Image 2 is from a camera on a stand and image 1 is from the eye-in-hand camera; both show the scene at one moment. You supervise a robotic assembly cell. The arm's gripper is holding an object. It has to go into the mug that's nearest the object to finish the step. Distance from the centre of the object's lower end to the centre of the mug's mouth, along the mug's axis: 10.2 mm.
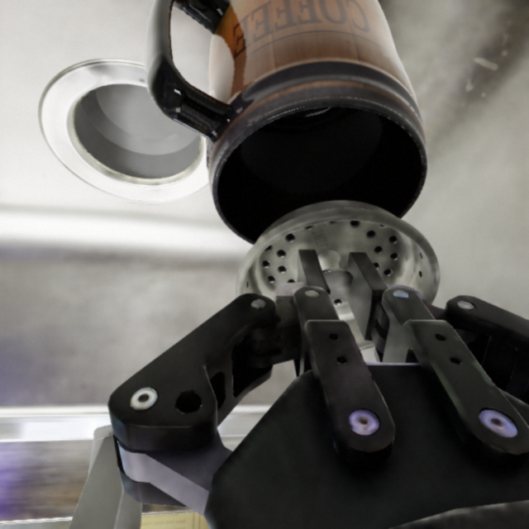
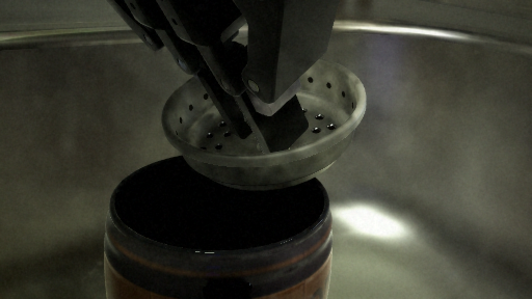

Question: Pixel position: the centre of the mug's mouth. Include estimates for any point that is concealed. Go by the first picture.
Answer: [318, 196]
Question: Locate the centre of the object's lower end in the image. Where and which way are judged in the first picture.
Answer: [329, 258]
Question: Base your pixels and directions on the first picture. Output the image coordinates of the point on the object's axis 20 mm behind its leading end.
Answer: [334, 290]
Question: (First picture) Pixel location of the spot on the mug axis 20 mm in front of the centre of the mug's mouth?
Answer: [325, 236]
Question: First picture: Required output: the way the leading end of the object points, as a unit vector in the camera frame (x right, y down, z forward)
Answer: [0.01, -0.68, 0.73]
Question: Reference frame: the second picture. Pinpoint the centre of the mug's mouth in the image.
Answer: [221, 193]
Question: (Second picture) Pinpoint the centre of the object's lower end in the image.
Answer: [269, 146]
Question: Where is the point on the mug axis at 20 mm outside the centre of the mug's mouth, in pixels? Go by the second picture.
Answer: [222, 145]
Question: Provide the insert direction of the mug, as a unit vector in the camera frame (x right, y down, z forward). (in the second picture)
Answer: [-0.04, 0.93, 0.38]
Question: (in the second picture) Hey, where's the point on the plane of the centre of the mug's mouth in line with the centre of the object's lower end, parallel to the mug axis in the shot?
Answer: [268, 167]
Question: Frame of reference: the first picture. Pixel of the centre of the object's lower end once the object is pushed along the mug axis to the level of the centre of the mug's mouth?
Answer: [325, 240]
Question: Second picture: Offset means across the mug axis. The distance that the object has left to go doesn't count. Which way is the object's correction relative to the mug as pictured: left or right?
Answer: Left
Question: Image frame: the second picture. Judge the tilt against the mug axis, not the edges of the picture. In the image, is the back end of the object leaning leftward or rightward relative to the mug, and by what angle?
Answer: Leftward, 9.2°
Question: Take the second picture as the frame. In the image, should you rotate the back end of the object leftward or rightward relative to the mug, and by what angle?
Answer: Rightward, 9.2°
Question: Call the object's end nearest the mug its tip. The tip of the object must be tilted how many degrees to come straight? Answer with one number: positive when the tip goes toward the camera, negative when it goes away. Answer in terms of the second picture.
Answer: +12.8°
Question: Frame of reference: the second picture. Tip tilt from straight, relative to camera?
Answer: 12.8° away from the camera.
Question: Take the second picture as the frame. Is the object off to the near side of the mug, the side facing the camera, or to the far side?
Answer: far
